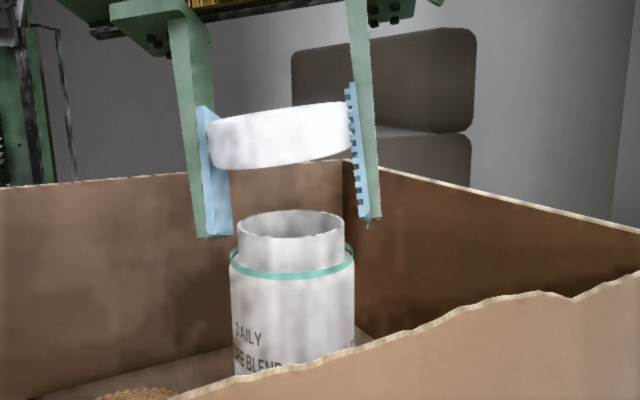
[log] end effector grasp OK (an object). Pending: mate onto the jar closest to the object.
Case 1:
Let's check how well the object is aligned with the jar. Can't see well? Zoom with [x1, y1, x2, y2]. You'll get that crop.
[110, 60, 380, 330]
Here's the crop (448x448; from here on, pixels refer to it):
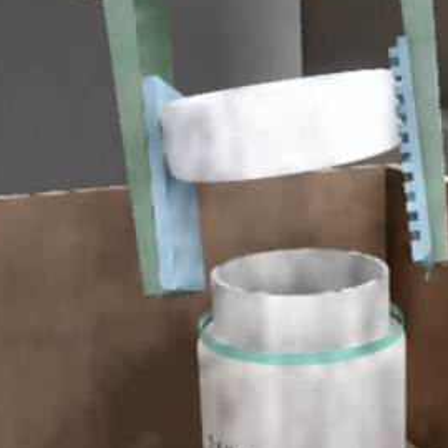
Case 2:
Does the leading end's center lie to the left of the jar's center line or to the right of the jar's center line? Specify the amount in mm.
Left, 1.9 mm
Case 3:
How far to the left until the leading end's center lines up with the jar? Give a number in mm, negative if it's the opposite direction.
-1.9
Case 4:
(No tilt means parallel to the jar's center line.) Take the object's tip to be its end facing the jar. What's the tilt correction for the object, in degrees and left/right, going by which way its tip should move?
7° left
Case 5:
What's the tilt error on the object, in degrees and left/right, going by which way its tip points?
7° right
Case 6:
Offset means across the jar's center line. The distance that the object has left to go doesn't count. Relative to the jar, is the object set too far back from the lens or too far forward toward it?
Too far forward toward the lens, 16.4 mm.
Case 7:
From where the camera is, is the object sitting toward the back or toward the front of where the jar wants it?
front
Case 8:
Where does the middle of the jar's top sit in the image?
(300, 269)
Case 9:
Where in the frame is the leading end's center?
(289, 158)
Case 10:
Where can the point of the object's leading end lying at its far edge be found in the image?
(289, 145)
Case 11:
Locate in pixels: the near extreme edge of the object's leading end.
(288, 175)
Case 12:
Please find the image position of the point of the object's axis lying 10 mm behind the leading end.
(281, 112)
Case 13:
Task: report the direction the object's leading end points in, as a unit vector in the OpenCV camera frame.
[0.14, 0.97, 0.22]
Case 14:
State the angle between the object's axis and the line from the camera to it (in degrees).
83°
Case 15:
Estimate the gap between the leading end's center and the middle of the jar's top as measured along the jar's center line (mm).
29.5 mm
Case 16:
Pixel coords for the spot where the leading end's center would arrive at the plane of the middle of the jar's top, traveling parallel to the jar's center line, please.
(292, 289)
